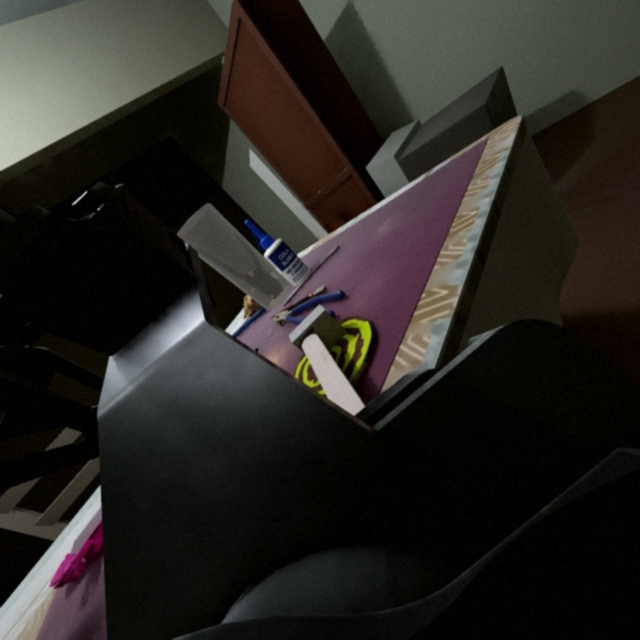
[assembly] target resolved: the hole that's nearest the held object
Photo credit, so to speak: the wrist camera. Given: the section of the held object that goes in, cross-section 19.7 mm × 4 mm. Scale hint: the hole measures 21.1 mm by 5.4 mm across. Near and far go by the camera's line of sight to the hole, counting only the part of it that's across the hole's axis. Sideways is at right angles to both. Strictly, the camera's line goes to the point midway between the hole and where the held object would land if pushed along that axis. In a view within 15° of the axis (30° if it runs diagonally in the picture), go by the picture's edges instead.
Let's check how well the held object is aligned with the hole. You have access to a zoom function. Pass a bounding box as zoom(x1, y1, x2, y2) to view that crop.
zoom(260, 290, 360, 390)
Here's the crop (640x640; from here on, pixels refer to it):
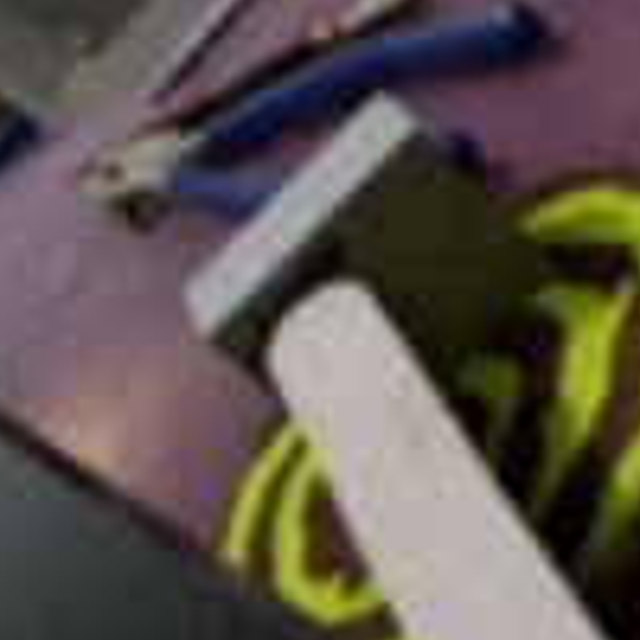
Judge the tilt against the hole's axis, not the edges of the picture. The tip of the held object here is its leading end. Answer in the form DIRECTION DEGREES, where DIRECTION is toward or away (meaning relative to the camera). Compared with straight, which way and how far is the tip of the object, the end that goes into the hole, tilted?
toward 7
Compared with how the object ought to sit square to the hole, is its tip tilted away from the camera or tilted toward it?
Toward it
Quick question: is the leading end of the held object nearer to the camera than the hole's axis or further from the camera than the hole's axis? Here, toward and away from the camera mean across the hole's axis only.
further
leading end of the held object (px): (308, 309)
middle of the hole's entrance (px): (300, 292)
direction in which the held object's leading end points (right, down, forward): [-0.32, -0.41, 0.86]
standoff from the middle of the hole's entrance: 2.3 mm
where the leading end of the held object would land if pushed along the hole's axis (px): (305, 304)
